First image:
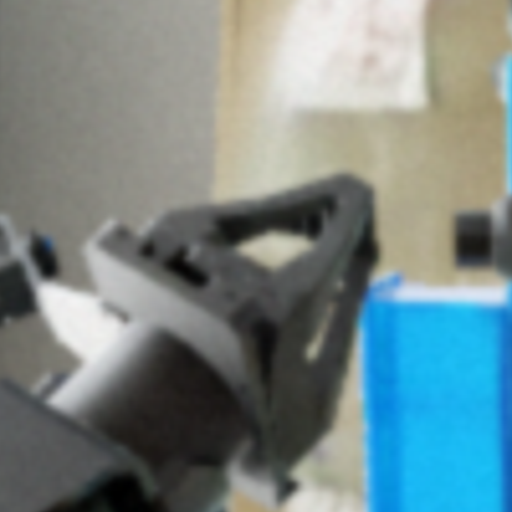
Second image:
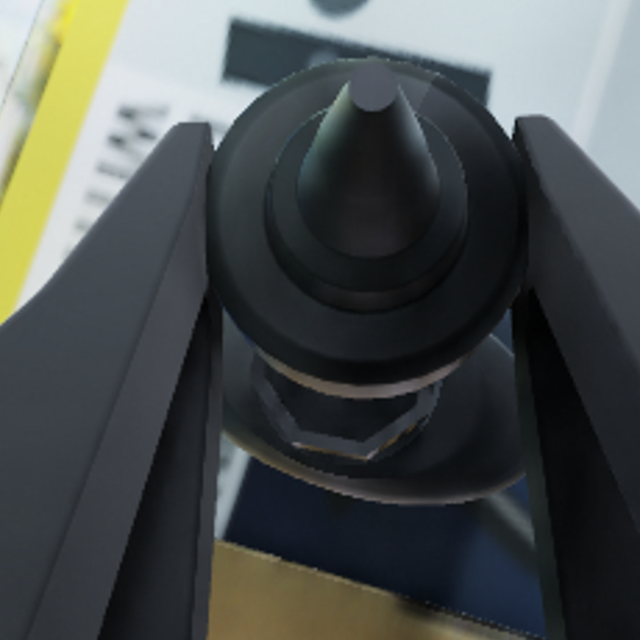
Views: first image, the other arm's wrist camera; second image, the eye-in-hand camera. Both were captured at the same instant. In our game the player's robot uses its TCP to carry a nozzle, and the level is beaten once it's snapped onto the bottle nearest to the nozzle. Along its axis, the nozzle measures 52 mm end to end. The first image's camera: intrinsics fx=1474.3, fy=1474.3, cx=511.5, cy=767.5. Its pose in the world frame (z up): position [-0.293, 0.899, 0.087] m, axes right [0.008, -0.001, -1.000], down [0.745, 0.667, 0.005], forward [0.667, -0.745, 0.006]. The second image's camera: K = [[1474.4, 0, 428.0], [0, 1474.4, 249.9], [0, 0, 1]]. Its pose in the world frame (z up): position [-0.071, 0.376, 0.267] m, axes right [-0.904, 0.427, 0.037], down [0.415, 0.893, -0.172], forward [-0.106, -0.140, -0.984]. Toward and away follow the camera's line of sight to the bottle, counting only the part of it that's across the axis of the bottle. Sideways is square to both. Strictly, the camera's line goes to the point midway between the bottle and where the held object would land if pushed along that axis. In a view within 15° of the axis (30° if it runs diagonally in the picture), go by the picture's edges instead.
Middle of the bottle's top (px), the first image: (454, 239)
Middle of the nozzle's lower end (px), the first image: (373, 222)
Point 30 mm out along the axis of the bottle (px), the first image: (373, 240)
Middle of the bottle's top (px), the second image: (346, 358)
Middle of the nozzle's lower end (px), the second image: (366, 249)
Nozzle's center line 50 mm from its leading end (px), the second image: (372, 98)
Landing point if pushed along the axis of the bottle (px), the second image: (367, 297)
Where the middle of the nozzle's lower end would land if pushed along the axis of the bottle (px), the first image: (454, 221)

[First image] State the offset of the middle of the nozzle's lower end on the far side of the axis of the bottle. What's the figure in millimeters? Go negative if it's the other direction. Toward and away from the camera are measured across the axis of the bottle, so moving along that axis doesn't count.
3

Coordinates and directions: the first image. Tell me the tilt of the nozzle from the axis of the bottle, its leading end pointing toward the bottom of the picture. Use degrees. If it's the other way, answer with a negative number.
0.0
